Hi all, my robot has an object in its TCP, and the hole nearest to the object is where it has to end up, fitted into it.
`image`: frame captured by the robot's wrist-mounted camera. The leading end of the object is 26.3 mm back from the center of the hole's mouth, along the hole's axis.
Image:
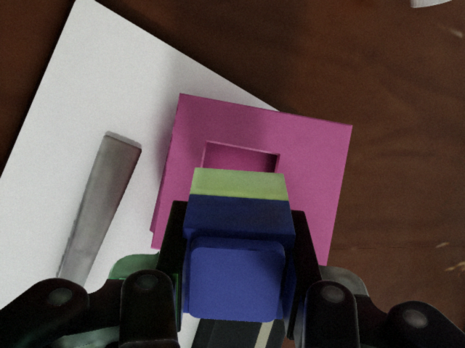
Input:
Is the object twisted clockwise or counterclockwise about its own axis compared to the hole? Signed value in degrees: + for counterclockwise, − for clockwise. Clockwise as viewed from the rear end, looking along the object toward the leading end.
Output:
6
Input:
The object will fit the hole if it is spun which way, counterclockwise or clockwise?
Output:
clockwise
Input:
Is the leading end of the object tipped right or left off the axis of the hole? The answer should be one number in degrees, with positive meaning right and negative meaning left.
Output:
1
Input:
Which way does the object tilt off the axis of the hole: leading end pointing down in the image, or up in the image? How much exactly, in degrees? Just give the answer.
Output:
26° up
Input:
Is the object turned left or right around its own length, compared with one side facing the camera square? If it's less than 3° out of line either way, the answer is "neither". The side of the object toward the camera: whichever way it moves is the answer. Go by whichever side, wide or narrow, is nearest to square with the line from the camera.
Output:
right
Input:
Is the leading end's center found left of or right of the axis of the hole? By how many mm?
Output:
0.2 mm left
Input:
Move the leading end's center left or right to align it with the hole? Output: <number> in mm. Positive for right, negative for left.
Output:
0.2
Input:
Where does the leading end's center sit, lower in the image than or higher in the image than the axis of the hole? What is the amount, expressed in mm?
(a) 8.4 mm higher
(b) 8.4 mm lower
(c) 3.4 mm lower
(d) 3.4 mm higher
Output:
b
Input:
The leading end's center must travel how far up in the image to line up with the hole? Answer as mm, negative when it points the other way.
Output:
8.4
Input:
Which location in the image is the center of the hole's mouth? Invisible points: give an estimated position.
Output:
[236, 184]
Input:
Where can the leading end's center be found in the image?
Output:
[236, 208]
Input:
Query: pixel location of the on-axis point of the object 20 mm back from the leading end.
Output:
[235, 239]
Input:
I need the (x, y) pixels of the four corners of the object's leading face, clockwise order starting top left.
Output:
[194, 166], [283, 173], [273, 246], [191, 240]
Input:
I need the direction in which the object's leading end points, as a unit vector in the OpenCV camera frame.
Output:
[0.01, -0.44, 0.90]
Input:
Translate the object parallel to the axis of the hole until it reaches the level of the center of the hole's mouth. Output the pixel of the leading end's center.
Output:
[235, 203]
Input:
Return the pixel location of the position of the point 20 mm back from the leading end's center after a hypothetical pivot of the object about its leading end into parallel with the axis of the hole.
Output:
[236, 212]
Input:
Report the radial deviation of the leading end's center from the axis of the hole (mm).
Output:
8.4
